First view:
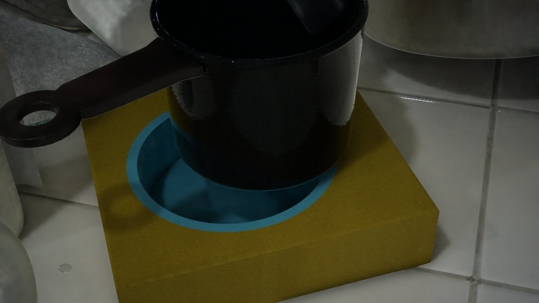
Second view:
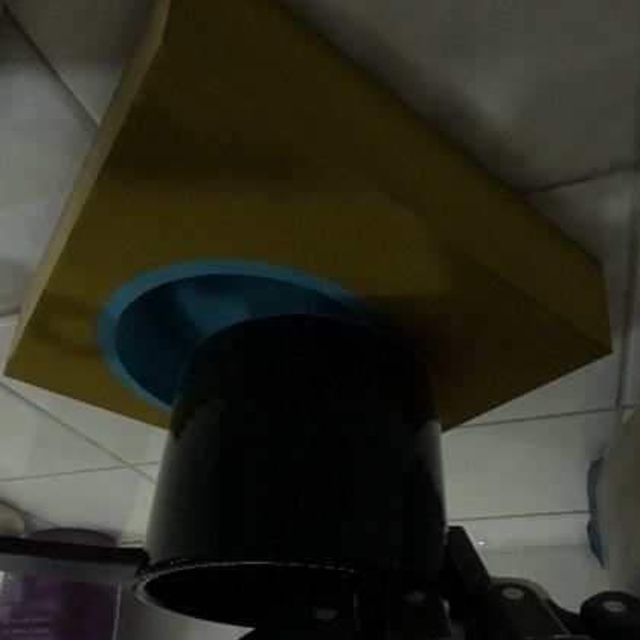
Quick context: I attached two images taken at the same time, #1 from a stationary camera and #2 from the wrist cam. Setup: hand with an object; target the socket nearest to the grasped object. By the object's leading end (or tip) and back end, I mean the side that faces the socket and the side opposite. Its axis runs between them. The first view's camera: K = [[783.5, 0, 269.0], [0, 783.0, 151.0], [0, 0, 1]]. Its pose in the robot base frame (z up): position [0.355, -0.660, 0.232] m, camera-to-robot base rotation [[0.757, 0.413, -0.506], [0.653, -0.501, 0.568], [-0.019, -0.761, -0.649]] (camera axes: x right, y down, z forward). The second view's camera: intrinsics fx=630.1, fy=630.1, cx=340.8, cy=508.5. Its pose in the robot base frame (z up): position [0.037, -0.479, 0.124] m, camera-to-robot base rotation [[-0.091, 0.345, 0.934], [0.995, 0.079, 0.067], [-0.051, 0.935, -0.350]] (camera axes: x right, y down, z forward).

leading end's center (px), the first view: (262, 137)
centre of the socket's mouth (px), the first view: (232, 156)
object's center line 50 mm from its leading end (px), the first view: (258, 29)
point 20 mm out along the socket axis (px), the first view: (229, 116)
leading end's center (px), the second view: (310, 388)
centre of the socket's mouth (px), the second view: (258, 370)
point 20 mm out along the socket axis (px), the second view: (251, 435)
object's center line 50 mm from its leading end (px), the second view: (298, 560)
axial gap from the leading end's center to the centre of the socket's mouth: 2.3 mm
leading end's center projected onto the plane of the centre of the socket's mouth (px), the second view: (311, 381)
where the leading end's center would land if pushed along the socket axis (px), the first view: (263, 141)
